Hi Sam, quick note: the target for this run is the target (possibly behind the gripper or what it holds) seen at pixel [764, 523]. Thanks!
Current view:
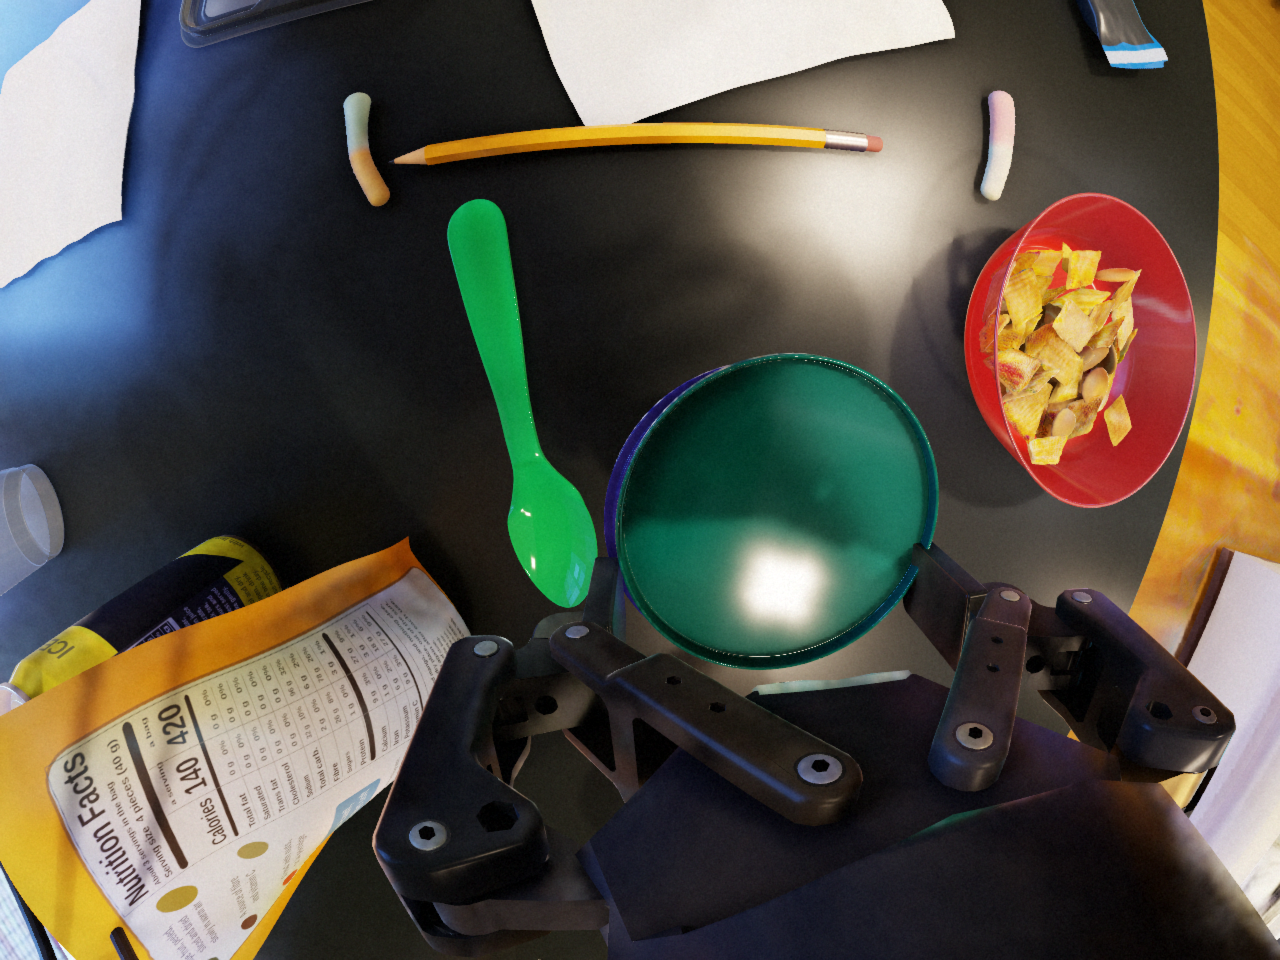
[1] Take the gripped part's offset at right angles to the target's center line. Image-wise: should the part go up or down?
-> Down

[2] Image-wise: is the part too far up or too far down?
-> Too far up

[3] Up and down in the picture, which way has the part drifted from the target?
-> Up

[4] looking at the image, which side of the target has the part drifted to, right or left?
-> right

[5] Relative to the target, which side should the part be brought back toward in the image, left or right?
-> Left

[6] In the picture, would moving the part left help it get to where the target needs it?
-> Yes
